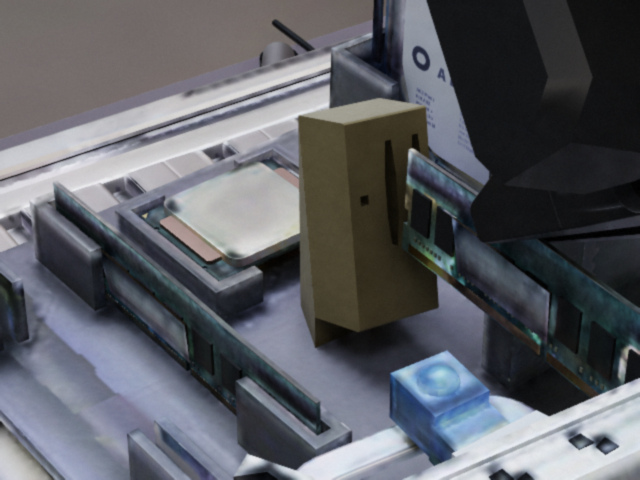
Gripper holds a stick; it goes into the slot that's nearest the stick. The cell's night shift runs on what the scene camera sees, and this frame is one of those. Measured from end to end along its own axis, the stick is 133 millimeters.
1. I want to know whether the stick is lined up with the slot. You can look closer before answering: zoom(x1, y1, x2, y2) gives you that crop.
zoom(290, 20, 640, 370)
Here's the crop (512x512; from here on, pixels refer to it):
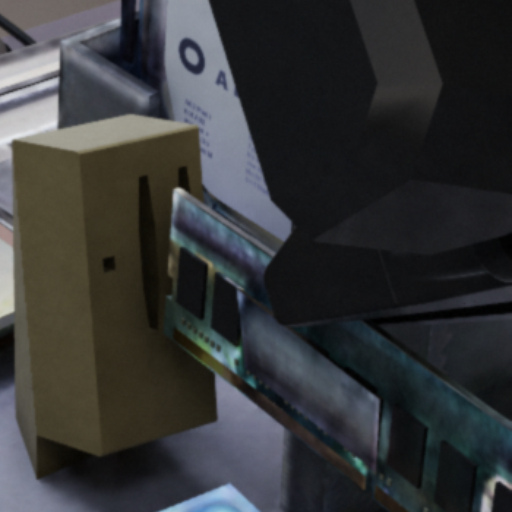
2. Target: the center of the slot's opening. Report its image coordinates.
(148, 254)
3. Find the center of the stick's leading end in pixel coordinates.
(171, 261)
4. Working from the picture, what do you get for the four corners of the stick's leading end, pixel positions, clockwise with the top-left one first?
(173, 188), (180, 187), (169, 331), (162, 333)
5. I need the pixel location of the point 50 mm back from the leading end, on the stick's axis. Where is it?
(312, 367)
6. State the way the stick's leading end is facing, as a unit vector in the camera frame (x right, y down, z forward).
[-0.46, -0.40, 0.79]
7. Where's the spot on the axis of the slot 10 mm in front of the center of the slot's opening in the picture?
(180, 261)
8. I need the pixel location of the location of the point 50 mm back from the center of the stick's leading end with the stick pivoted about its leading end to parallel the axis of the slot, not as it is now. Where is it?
(346, 301)
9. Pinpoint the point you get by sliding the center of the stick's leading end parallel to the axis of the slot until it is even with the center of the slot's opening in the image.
(149, 256)
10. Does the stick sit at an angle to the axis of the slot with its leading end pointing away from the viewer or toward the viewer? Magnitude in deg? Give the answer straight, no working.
Away, 3 degrees
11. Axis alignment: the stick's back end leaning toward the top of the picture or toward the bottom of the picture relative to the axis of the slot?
Down
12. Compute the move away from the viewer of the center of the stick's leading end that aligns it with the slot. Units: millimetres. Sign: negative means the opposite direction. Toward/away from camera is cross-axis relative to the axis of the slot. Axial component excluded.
-0.3
